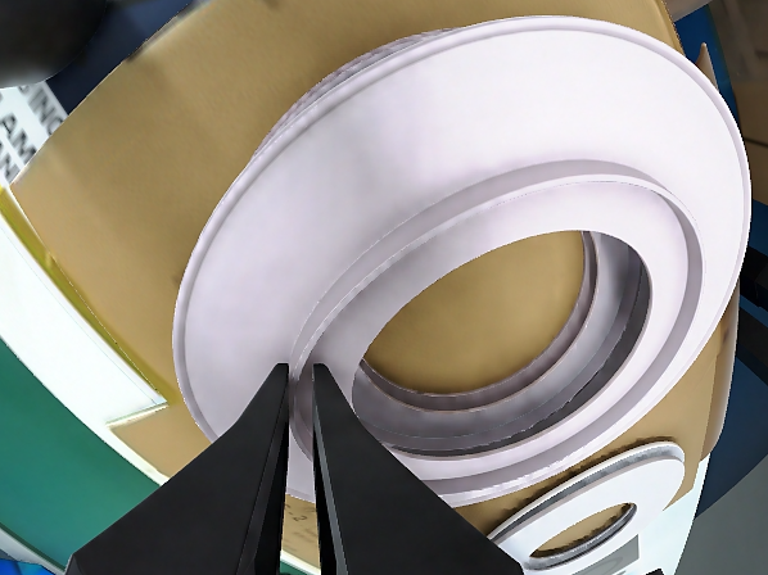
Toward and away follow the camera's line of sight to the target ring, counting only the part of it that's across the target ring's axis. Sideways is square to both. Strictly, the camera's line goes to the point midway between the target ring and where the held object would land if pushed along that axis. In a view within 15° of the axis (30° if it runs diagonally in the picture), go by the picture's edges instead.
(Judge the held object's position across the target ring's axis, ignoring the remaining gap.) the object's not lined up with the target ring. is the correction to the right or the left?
to the right
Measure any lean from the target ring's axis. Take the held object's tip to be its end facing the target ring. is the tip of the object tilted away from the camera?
no
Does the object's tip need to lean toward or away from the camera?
It needs to lean away from the camera.
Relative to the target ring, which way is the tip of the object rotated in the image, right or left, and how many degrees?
Right, 4.7 degrees
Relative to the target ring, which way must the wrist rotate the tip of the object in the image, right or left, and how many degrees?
Left, 4.7 degrees
